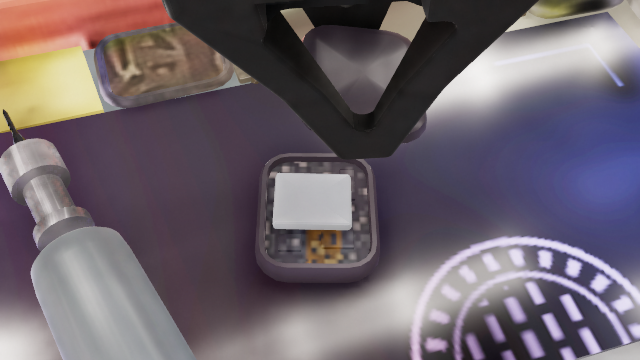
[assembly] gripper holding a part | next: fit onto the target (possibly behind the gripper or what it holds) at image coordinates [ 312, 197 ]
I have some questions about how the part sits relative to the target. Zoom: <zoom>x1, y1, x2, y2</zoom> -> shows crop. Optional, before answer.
<zoom>210, 0, 560, 350</zoom>
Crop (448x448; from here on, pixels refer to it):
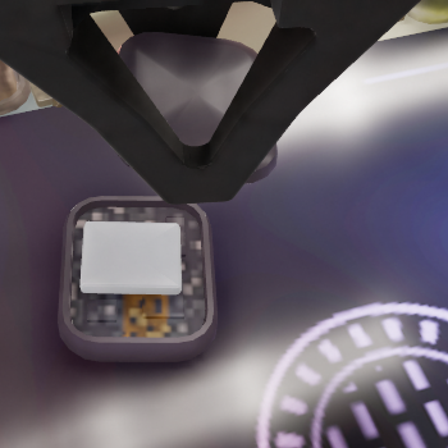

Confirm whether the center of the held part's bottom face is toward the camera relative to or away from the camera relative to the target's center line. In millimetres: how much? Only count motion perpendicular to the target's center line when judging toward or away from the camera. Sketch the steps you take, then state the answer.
Leading end at (192, 108), target at (131, 252)
Gap along the axis ≈ 33.6 mm
Pushed straight on, it lands at (183, 203)
Its miss has a component of 52.5 px away from the camera
Scale that way ≈ 3.23 px/mm
Offset = 52.5 / 3.23 = 16.3 mm
Answer: Away, 16.3 mm

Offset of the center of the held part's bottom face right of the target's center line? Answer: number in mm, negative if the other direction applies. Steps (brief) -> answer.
Leading end at (192, 108), target at (131, 252)
Gap along the axis ≈ 33.6 mm
Pushed straight on, it lands at (183, 203)
Its miss has a component of 48.8 px right
Scale that way ≈ 4.05 px/mm
Offset = 48.8 / 4.05 = 12.0 mm
Answer: 12.0

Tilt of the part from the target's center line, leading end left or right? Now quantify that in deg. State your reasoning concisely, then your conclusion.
Leading end at (192, 108)
10 mm back along its center line: (201, 75)
If it were straight, that would be at (195, 75)
The difference has a component of 5.2 px right
At about 4.72 px/mm, that's 5.2 / 4.72 = 1.1 mm
Its top leans asin(1.1 / 10) = 6° that way, so its leading end points left
Answer: Left, 6 degrees
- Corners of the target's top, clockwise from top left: (83, 218), (181, 220), (182, 289), (79, 287)
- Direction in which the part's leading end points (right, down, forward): [-0.13, 0.59, 0.80]
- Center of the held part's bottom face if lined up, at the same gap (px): (133, 160)
